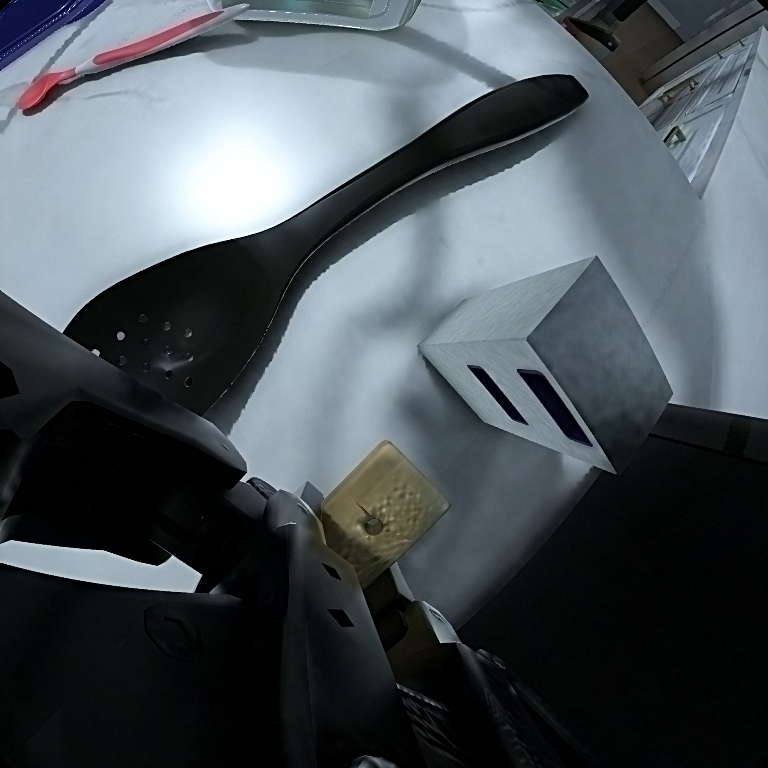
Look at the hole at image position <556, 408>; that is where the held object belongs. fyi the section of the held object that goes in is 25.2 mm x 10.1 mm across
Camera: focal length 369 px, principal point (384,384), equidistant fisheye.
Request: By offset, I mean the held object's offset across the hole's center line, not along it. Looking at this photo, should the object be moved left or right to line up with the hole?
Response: It should be moved right.
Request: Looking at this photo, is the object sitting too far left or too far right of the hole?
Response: It's sitting too far left.
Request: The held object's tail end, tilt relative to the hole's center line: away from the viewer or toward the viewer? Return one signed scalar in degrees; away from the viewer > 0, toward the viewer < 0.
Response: -1
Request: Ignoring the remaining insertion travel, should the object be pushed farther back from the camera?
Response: No.
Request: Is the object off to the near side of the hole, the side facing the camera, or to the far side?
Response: far
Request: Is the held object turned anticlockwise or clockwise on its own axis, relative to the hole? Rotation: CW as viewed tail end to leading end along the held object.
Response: Anticlockwise
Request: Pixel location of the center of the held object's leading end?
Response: (419,470)
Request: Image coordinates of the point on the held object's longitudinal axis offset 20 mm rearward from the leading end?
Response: (367,521)
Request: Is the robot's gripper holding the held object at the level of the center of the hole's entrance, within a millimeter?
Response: No
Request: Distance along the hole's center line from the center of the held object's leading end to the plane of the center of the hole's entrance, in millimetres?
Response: 37.5 mm
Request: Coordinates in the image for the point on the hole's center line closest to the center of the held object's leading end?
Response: (462,512)
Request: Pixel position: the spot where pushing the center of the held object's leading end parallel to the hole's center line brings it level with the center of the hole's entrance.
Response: (512,372)
